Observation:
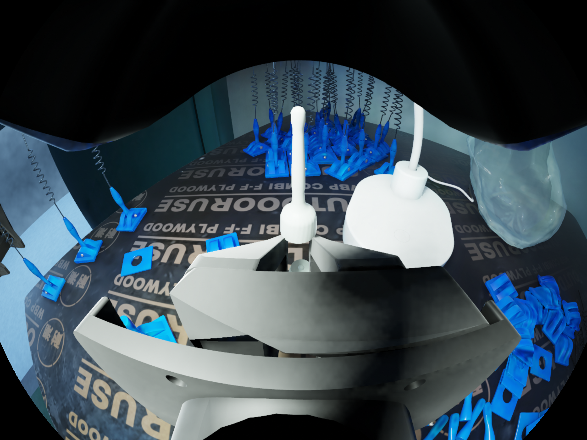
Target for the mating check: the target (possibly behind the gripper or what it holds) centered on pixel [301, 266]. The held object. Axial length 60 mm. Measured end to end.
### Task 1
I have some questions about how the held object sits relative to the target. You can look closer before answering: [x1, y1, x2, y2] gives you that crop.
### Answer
[250, 150, 390, 290]
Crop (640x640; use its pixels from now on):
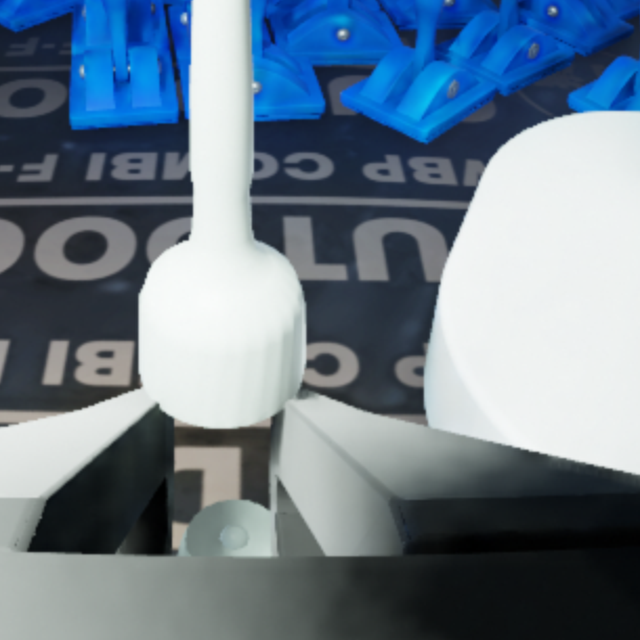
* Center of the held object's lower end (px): (221, 367)
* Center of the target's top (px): (234, 531)
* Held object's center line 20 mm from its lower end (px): (221, 222)
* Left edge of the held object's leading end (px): (139, 367)
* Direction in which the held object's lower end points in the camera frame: [0.01, 0.74, 0.68]
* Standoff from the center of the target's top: 33.7 mm
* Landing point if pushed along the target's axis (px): (221, 543)
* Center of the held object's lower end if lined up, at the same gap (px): (237, 354)
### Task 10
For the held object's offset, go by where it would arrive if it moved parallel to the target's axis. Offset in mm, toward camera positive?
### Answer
2.1 mm
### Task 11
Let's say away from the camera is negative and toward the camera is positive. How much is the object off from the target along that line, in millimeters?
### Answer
+2.1 mm
